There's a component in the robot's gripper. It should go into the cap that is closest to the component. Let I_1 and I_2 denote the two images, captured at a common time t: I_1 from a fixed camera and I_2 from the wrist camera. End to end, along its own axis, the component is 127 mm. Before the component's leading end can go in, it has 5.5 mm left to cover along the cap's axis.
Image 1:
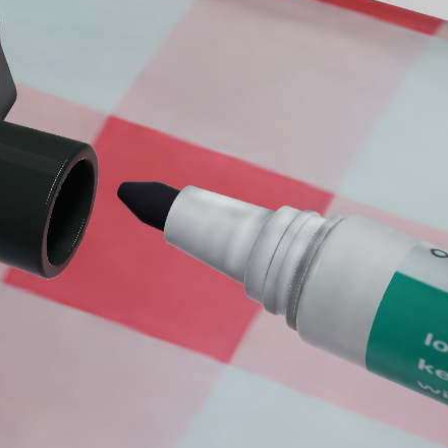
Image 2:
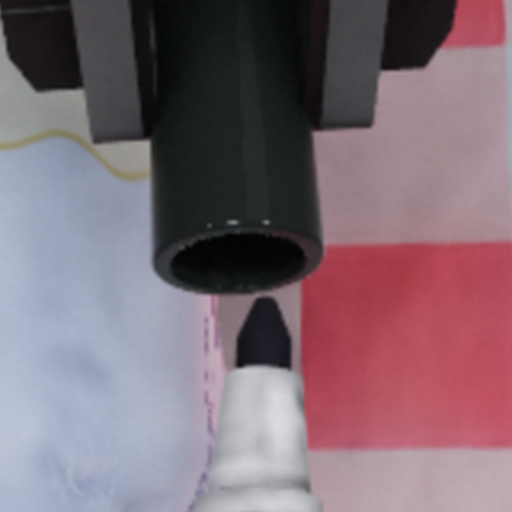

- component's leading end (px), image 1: [120, 188]
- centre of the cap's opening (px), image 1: [70, 212]
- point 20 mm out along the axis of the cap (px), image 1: [229, 262]
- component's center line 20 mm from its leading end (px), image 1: [274, 254]
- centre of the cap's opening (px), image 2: [238, 262]
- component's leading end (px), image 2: [265, 298]
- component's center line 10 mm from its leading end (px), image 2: [262, 403]
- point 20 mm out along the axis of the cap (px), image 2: [250, 465]
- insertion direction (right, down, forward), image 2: [-0.03, -0.96, 0.26]
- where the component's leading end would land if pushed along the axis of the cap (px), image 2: [262, 242]
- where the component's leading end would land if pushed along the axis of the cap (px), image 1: [76, 175]
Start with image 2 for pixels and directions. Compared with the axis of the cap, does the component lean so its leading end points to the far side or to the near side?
near side
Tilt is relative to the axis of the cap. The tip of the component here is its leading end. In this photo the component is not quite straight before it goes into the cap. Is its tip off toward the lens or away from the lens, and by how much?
Toward the lens, 2°
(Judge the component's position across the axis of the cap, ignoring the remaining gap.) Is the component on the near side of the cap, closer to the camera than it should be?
Yes
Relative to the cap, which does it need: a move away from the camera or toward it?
away
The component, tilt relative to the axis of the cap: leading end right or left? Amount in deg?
right, 5 degrees
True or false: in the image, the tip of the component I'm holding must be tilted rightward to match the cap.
False
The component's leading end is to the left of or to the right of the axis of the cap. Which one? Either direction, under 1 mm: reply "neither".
right
